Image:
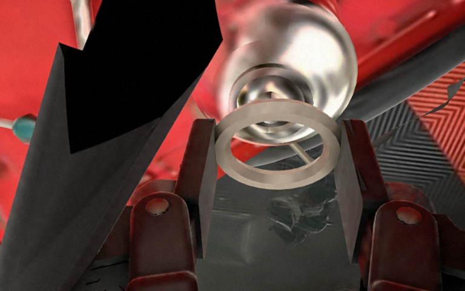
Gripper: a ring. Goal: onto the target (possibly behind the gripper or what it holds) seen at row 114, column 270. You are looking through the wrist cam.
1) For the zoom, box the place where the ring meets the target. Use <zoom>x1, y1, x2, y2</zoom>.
<zoom>190, 0, 410, 220</zoom>
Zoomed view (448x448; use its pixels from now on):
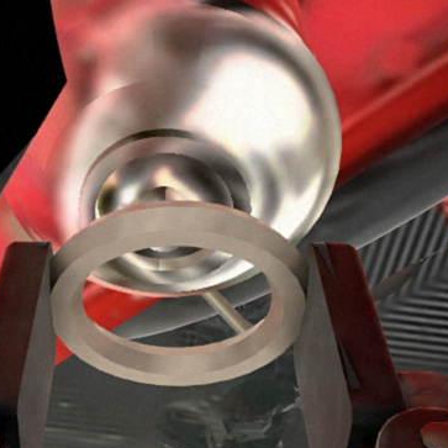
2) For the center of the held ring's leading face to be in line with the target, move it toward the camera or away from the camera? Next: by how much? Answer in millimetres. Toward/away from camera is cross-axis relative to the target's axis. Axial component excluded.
Away, 0.4 mm
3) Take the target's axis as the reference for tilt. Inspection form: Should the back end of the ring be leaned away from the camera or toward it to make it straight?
The back end should be leaned 15° toward the camera.
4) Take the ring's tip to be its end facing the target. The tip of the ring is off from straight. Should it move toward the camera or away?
away
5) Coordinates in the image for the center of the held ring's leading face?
[175, 287]
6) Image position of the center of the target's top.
[163, 232]
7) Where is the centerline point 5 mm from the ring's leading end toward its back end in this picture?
[175, 313]
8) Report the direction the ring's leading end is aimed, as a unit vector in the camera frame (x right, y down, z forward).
[0.06, -0.78, 0.62]
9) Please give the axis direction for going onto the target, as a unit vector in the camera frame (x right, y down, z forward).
[0.08, -0.60, 0.80]
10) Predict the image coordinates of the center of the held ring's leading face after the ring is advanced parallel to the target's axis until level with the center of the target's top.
[175, 230]
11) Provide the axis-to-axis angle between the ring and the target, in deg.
15°
